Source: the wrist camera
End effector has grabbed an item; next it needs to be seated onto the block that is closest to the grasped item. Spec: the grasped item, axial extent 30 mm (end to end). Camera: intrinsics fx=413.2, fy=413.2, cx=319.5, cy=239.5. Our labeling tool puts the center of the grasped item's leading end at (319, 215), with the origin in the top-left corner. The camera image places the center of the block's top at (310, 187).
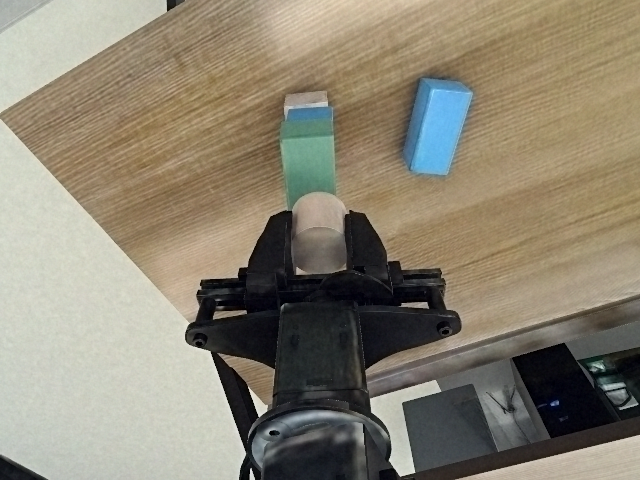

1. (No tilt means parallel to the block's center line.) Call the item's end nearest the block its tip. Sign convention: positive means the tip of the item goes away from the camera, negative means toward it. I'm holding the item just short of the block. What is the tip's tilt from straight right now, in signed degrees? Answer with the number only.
-3
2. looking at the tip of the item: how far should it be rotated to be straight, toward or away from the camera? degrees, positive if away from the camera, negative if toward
+3°
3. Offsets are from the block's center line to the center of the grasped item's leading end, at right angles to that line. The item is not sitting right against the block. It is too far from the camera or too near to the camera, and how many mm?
Too near to the camera, by 1.6 mm.
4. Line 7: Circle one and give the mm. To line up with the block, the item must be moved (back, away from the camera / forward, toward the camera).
Back, away from the camera, 1.6 mm
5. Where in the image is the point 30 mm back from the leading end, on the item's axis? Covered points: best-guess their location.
(319, 251)
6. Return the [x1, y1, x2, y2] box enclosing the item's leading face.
[291, 191, 346, 237]
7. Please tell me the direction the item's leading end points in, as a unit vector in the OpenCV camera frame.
[-0.01, -0.61, 0.79]
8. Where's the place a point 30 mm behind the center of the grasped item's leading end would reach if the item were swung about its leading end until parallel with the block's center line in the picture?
(319, 249)
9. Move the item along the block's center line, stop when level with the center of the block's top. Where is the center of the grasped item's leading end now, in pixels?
(318, 185)
